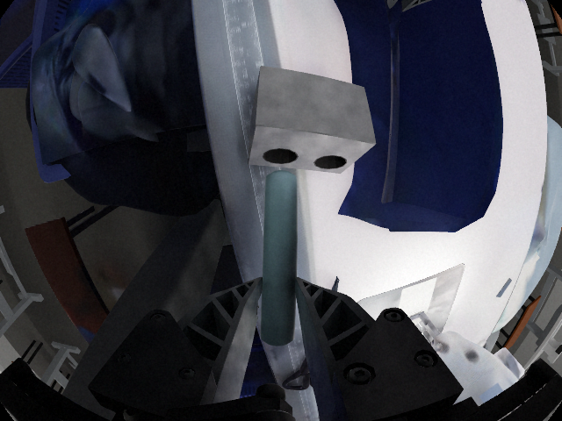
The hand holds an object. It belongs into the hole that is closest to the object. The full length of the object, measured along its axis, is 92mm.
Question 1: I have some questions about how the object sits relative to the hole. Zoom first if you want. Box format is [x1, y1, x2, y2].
[190, 90, 380, 280]
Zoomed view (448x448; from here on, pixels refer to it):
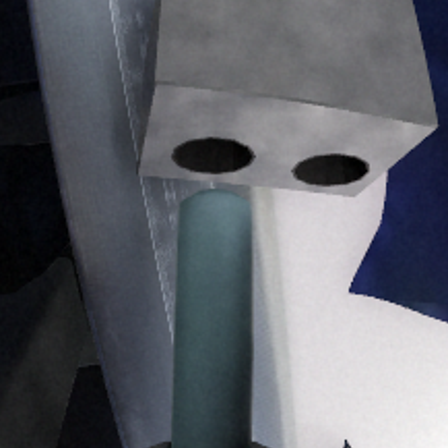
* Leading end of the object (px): [215, 197]
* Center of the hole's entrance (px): [213, 157]
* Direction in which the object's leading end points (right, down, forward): [0.02, -0.97, 0.23]
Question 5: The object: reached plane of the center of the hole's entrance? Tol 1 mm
No
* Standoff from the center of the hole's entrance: 13.2 mm
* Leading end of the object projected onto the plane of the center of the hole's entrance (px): [216, 148]
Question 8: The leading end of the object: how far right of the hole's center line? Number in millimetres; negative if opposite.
0.8
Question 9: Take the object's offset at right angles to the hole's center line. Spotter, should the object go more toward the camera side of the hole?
No
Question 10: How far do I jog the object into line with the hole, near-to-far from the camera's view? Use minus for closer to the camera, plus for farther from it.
+4.8 mm
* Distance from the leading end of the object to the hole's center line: 4.9 mm
